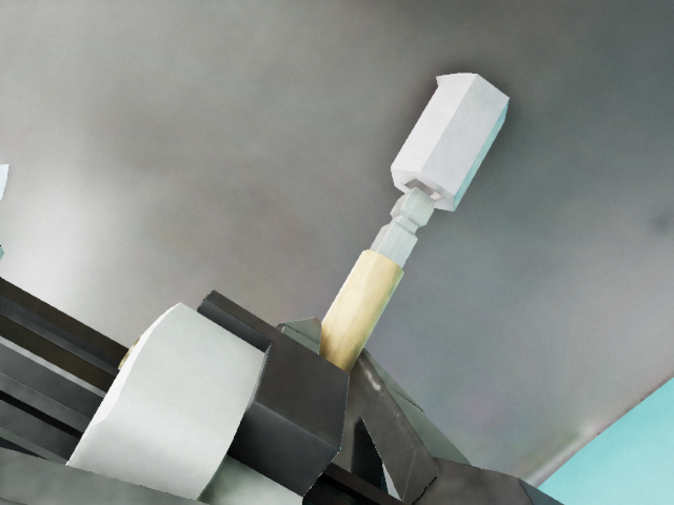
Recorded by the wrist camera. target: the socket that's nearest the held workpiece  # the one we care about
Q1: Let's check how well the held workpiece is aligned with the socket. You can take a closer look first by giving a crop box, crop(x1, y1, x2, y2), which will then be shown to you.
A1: crop(340, 130, 490, 280)
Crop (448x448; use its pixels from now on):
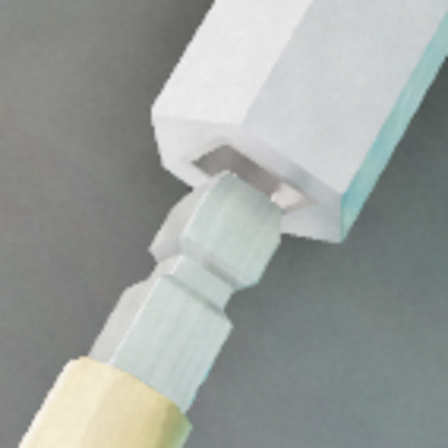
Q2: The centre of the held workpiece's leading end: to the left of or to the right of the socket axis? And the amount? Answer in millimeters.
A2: 0.3 mm right
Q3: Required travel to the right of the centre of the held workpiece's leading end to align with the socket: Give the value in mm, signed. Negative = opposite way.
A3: -0.3
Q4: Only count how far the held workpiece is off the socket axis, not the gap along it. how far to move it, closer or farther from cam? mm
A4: farther, 3.2 mm
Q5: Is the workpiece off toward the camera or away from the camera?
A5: toward the camera
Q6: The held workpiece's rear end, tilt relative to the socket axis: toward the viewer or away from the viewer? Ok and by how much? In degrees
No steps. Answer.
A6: 2.9° toward
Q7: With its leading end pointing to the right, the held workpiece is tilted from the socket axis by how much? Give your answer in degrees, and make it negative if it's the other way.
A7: -0.5
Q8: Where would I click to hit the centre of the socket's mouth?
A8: (246, 179)
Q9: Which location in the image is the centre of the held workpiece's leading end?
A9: (241, 195)
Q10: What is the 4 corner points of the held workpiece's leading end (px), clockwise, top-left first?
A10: (195, 182), (226, 165), (289, 208), (255, 223)
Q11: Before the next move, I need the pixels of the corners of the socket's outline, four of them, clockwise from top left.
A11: (189, 162), (226, 142), (307, 198), (264, 213)
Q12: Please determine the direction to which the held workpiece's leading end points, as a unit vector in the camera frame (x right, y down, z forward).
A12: [0.50, -0.84, 0.20]
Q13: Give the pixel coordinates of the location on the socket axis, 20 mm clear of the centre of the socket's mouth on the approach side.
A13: (161, 327)
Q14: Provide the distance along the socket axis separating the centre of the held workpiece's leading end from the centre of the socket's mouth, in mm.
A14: 3.1
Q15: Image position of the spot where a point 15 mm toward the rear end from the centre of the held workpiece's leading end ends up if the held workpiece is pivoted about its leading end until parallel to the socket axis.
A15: (176, 308)
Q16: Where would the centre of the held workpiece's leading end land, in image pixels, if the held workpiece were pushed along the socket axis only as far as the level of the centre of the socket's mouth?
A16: (254, 172)
